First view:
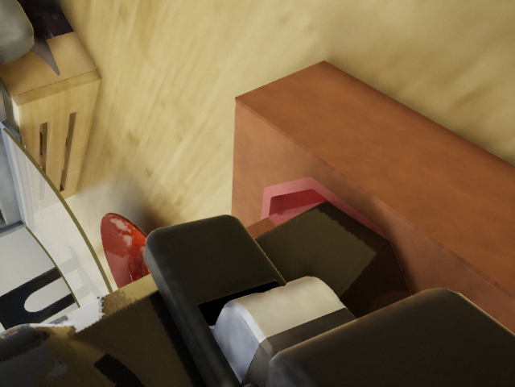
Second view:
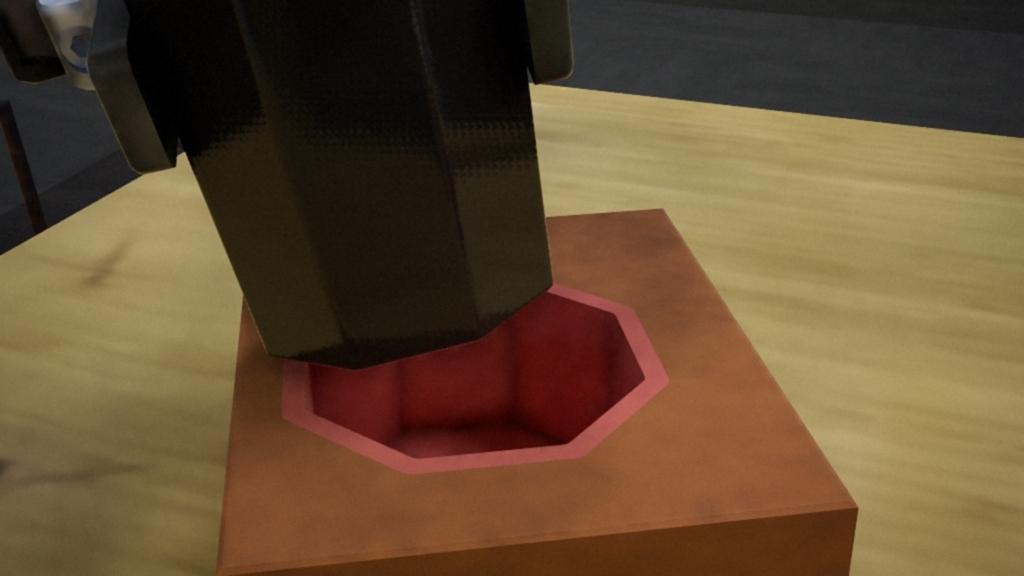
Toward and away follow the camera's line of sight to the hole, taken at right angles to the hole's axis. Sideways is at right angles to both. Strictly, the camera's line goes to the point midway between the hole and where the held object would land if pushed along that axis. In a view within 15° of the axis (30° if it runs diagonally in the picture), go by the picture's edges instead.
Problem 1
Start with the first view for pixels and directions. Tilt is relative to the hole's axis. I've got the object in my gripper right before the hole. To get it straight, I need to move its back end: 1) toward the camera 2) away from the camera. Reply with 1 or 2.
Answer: 2

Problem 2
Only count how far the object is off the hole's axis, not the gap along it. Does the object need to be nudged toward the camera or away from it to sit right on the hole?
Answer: Away from it

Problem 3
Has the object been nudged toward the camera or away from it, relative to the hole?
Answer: Toward it

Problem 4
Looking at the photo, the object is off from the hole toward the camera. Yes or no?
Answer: Yes
